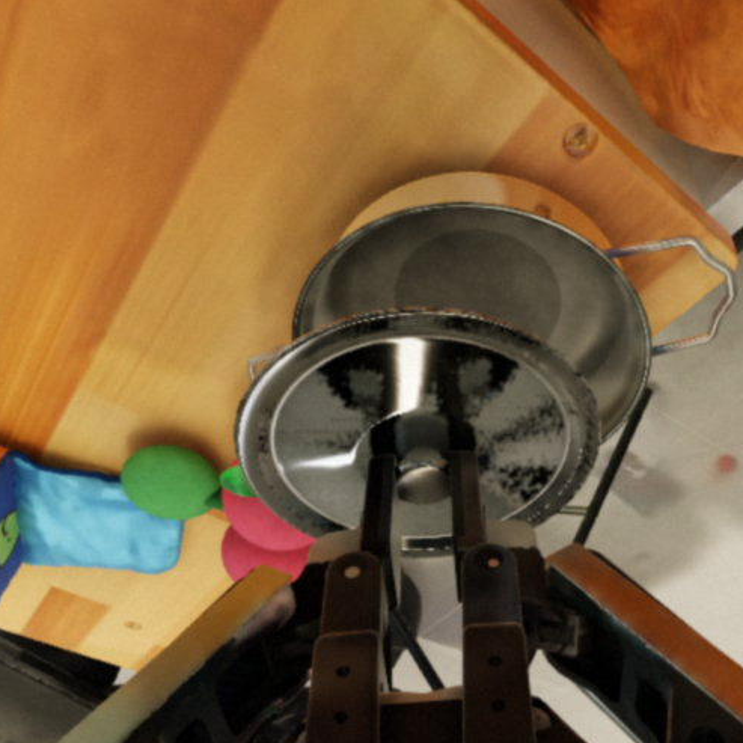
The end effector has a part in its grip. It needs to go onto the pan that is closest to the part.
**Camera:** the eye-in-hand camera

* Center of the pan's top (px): (471, 367)
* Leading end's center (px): (422, 449)
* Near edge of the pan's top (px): (495, 203)
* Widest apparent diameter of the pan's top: 361 px
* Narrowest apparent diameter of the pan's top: 278 px
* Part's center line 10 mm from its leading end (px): (423, 476)
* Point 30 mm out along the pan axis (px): (464, 445)
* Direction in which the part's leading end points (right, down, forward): [-0.09, -0.73, 0.68]
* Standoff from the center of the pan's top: 17.9 mm
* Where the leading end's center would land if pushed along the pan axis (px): (429, 404)
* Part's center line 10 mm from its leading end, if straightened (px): (418, 476)
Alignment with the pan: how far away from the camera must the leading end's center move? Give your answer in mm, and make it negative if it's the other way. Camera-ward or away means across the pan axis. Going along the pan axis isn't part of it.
-16.4
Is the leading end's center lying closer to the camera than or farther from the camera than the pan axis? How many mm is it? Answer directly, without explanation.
16.4 mm farther
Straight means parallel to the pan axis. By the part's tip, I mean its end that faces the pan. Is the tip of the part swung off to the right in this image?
No.
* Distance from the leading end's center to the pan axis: 19.6 mm
